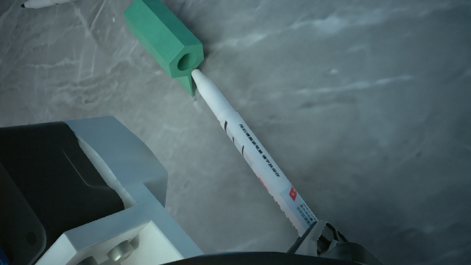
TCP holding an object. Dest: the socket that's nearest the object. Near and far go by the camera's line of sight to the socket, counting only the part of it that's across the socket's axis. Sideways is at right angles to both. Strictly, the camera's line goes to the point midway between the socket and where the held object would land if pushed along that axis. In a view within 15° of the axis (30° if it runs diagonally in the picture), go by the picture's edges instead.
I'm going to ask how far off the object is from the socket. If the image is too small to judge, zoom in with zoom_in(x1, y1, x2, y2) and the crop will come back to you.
zoom_in(150, 30, 250, 130)
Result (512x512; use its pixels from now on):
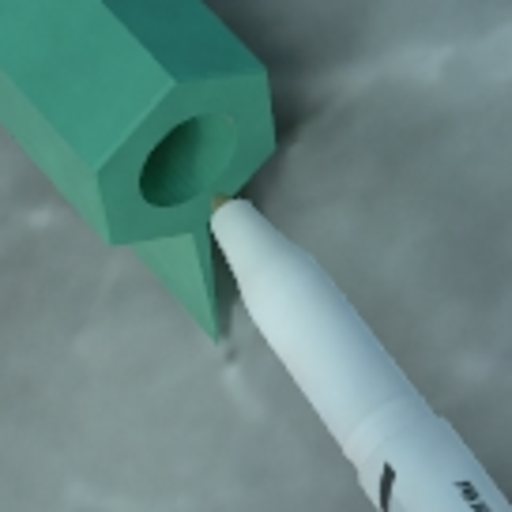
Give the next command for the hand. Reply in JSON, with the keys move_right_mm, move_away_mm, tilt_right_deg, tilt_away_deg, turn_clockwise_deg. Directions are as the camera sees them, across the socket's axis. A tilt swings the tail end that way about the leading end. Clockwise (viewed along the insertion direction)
{"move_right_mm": 0.4, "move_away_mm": -2.6, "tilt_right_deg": 6, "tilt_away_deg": -5, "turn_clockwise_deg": 0}
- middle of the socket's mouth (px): (188, 160)
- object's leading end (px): (216, 195)
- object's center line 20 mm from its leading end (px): (329, 351)
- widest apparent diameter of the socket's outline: 118 px
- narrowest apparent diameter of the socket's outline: 67 px
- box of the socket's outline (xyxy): [139, 112, 237, 207]
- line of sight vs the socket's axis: 55.6 degrees
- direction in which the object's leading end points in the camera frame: [-0.55, -0.76, 0.34]
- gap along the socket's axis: 3 mm
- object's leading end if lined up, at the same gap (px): (208, 182)
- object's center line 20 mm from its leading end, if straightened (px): (339, 331)
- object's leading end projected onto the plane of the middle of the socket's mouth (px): (196, 174)
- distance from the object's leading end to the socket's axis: 3 mm
